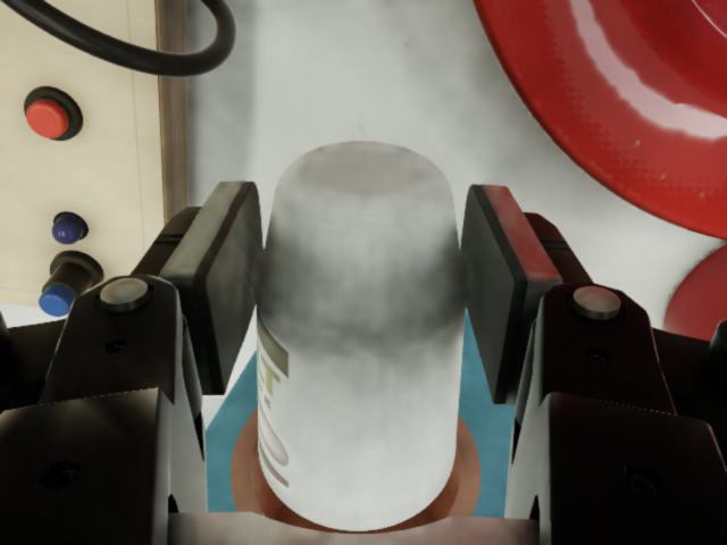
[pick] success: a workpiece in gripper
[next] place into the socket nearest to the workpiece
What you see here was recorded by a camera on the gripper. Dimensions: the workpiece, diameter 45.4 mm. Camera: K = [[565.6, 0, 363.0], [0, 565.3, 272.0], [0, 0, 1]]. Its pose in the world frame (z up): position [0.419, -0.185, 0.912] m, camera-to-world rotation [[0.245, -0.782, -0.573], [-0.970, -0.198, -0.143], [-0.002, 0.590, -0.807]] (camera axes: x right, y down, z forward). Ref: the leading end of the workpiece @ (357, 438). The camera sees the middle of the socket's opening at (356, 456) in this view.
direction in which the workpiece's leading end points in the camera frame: [-0.02, 0.80, 0.60]
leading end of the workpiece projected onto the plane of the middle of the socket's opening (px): (357, 444)
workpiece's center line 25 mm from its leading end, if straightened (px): (358, 362)
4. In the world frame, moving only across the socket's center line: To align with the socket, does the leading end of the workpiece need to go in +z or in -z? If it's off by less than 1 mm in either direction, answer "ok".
+z
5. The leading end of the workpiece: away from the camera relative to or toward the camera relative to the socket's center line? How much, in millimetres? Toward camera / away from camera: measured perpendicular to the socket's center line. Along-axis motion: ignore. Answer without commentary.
3 mm away
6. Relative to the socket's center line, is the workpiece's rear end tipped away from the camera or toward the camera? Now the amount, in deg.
1° toward
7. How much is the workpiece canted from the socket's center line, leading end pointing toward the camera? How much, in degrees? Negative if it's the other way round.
-1
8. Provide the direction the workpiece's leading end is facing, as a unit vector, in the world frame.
[-0.98, -0.22, -0.01]
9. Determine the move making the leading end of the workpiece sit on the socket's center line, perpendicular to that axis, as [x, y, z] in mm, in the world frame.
[0.0, 0.2, 3.3]
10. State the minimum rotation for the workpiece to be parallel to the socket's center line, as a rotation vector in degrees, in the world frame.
[0, 1, 0]
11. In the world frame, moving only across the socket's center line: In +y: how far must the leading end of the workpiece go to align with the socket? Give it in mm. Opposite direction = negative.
0
